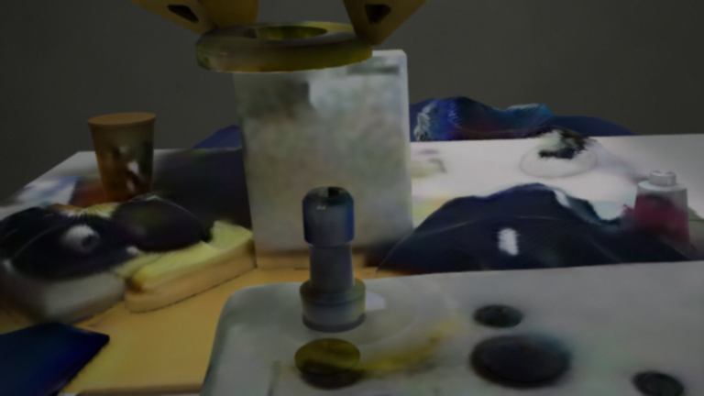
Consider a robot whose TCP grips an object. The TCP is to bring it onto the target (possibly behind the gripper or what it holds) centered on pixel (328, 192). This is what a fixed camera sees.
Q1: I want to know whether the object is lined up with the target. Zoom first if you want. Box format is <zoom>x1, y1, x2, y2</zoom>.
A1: <zoom>120, 0, 400, 280</zoom>
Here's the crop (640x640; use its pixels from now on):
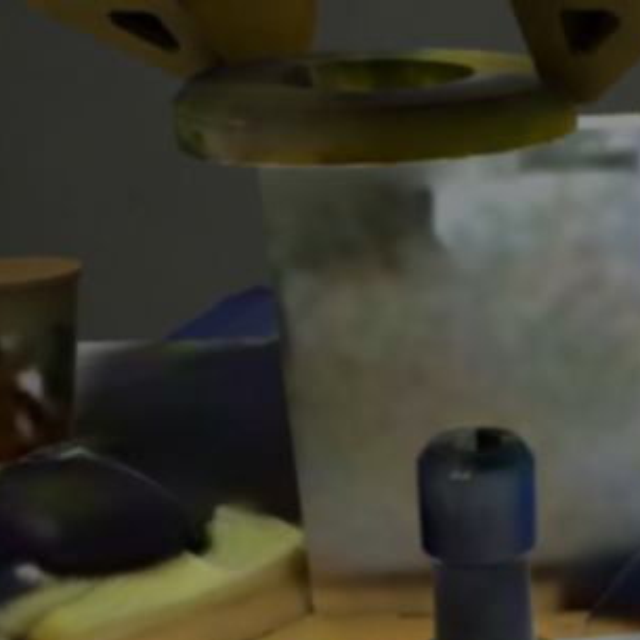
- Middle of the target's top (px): (476, 441)
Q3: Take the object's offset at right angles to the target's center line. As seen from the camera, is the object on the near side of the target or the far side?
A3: far
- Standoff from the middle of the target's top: 2.79 cm
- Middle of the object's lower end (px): (378, 135)
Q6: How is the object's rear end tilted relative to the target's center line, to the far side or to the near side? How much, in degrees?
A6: 2 degrees to the near side
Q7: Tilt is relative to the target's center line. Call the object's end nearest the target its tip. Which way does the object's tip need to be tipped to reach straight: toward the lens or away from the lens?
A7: Toward the lens, by 2°.
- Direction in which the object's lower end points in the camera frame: [0.03, 0.94, 0.34]
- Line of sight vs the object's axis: 82 degrees
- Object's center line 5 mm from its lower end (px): (374, 79)
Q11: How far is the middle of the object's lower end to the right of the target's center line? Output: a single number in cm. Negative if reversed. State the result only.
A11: -0.78
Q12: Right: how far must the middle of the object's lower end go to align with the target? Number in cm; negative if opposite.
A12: 0.78
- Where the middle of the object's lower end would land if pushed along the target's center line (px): (394, 425)
